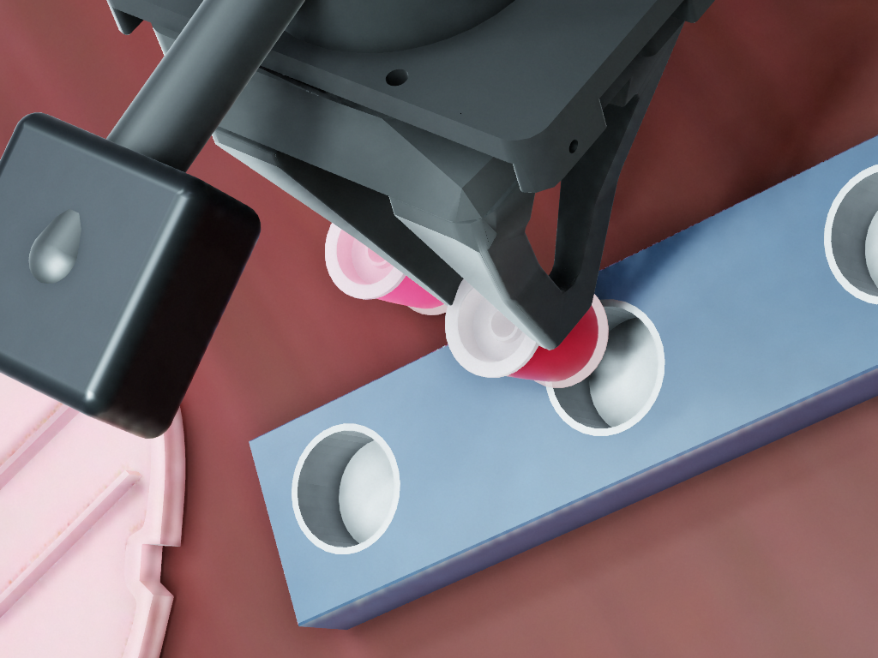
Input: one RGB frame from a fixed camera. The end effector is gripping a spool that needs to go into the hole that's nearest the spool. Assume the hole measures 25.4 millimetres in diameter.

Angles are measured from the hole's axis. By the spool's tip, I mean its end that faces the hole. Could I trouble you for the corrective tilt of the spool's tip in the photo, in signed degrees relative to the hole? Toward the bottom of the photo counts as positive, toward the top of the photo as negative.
+1.8°
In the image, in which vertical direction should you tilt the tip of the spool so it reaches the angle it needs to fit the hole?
Down
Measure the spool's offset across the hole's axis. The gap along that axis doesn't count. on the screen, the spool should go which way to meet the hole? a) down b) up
a
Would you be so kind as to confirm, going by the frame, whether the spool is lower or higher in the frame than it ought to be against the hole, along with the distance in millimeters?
Higher, 4.7 mm
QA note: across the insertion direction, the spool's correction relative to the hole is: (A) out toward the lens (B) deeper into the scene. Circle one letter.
A
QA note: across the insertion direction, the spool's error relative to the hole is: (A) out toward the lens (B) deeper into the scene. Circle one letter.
B
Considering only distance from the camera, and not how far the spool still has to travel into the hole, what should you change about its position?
Move it closer to the camera
